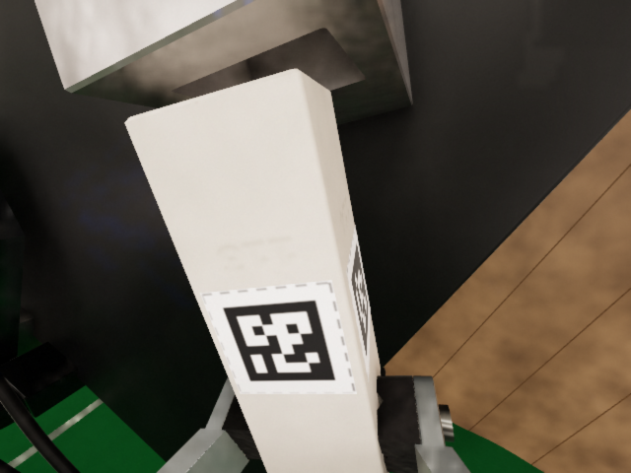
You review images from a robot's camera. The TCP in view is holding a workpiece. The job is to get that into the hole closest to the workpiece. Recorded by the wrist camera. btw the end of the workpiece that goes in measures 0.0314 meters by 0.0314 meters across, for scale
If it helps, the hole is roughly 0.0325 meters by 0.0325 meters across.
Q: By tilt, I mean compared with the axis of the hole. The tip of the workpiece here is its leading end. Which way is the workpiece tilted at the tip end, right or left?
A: Left
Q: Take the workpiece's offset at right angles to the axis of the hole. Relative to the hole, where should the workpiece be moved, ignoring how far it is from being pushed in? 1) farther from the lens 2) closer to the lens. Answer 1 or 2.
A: 1
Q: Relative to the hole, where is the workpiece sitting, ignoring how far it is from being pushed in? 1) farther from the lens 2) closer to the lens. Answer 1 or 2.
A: 2
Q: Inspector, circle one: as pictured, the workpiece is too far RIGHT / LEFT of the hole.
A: Left
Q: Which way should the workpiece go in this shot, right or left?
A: It should go right.
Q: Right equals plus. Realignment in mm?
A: 8 mm
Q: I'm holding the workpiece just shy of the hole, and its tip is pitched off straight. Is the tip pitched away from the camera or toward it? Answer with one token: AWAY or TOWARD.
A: TOWARD
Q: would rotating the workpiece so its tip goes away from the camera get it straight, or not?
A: yes
